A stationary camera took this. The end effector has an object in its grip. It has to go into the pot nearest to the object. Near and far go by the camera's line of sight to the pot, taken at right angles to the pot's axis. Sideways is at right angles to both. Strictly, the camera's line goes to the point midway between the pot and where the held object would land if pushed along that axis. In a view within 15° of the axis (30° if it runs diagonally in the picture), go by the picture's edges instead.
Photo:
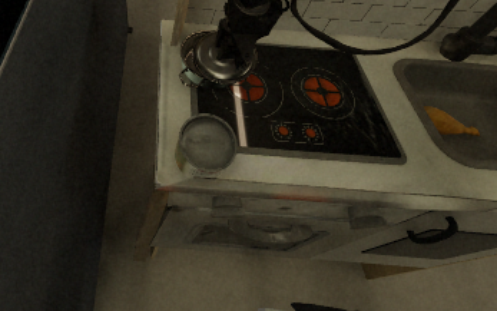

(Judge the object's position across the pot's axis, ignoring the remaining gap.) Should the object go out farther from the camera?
Yes
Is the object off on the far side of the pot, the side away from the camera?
No
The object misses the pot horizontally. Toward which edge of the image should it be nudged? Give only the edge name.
left
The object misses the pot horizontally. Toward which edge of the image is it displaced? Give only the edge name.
right
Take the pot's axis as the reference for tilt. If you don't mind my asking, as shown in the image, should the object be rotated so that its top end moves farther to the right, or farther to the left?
Its top end should move 8° farther to the right.
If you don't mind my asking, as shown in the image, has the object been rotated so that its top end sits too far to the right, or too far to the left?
Its top end sits 8° too far to the left.
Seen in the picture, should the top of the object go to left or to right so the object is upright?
right
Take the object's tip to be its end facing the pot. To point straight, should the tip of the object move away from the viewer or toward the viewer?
toward
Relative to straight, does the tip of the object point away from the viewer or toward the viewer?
away
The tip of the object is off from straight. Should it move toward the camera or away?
toward
